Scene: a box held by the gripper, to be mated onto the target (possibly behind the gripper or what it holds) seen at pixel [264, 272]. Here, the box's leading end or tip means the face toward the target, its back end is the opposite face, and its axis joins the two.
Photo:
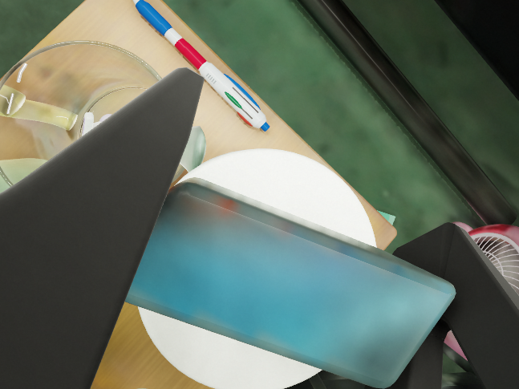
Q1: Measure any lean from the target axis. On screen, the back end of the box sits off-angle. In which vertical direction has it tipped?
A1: Up
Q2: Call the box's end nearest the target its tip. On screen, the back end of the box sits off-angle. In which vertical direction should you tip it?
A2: Down
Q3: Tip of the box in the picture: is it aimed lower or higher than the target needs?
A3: lower
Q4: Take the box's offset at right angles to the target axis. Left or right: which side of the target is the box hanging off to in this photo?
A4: left
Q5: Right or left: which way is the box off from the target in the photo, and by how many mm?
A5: Left, 5.8 mm
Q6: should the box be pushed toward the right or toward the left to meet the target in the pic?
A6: toward the right
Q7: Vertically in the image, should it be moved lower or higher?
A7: Lower
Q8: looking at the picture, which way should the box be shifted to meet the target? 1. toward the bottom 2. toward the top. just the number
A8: 1
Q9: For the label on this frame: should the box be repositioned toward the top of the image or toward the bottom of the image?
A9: Bottom
